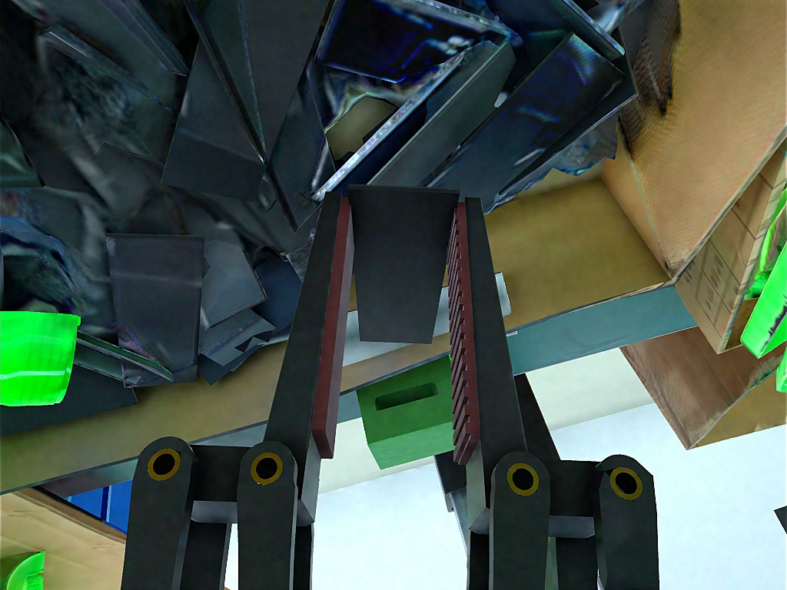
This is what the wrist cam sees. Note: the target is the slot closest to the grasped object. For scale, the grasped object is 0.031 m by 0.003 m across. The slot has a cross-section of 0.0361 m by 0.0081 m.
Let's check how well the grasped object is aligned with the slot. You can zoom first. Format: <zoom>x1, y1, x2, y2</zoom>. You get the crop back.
<zoom>200, 150, 520, 470</zoom>
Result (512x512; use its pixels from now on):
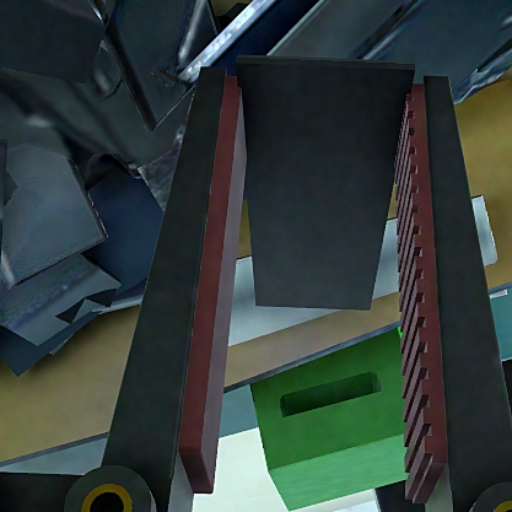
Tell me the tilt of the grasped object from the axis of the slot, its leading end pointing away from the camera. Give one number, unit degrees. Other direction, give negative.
2
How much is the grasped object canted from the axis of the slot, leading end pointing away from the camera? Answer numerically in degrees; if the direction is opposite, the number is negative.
2
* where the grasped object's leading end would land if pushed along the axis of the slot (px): (333, 398)
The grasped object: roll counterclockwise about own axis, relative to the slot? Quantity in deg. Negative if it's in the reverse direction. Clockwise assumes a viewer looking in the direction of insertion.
-15
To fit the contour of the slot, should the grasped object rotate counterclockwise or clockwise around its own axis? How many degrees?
15° counterclockwise
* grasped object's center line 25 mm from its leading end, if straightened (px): (302, 256)
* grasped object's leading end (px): (313, 303)
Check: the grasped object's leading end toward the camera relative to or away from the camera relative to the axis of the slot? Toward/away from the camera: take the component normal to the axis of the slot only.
toward
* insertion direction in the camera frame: [0.11, 0.54, 0.84]
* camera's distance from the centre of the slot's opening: 28.4 cm
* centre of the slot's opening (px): (330, 393)
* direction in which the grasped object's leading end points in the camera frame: [-0.02, 0.53, 0.85]
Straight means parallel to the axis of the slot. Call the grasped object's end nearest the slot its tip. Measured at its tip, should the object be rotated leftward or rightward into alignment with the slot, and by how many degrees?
Rightward, 7°
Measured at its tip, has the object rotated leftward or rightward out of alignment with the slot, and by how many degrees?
Leftward, 7°
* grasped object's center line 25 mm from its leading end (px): (315, 257)
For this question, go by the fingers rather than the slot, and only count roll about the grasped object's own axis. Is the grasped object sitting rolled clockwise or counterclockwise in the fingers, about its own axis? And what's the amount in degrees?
0°
